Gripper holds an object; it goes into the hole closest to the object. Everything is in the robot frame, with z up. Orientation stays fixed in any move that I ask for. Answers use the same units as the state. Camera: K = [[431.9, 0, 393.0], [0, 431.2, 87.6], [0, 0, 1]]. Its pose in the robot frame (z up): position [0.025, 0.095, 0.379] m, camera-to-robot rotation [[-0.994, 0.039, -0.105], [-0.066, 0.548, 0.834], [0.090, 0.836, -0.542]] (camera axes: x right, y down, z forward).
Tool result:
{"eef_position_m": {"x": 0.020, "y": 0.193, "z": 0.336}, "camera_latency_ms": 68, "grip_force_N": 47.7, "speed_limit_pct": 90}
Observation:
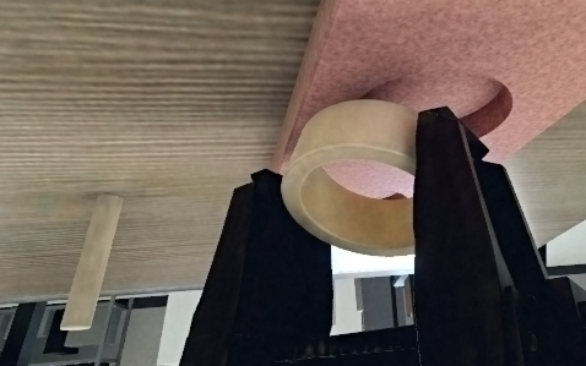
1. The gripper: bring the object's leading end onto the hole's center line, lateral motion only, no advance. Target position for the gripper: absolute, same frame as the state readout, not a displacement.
{"x": 0.005, "y": 0.194, "z": 0.336}
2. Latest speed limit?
90%
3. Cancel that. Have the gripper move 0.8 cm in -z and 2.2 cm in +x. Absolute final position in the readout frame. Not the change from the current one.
{"x": 0.042, "y": 0.193, "z": 0.328}
